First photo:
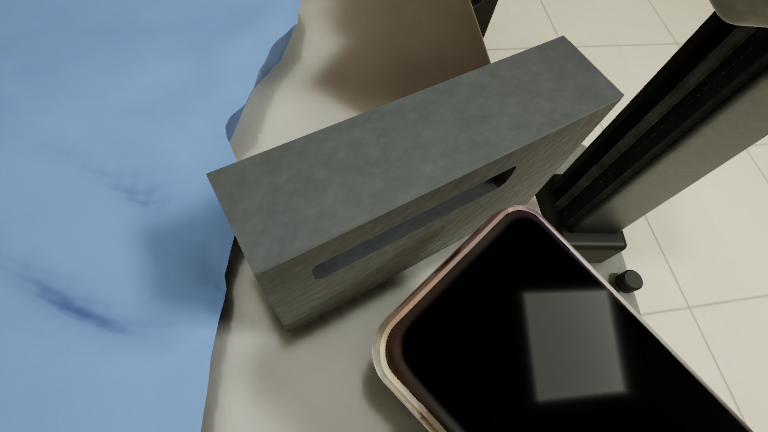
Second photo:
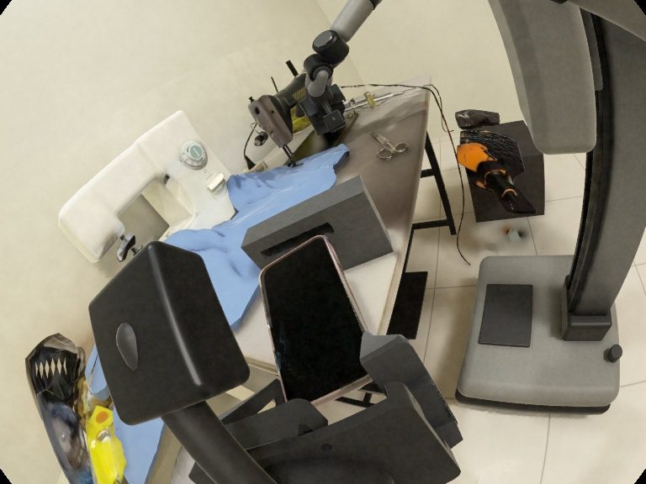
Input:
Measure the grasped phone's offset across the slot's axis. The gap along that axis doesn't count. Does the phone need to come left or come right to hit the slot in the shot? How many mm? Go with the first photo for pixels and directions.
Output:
Right, 2.1 mm
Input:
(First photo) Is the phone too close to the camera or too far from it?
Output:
Too close
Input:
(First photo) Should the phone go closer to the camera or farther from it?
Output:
Farther
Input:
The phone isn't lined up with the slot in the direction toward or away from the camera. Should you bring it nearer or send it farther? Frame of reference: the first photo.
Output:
Farther
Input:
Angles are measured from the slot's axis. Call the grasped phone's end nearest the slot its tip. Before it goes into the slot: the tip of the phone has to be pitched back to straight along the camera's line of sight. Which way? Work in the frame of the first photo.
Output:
Away from the lens
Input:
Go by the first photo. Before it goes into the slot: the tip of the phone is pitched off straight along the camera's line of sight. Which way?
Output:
Toward the lens
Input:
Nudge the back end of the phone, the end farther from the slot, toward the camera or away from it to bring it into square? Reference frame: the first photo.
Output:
Toward the camera
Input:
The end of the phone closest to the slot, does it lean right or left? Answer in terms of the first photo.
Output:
It leans left.
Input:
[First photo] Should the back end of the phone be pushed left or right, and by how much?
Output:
Left, 10°
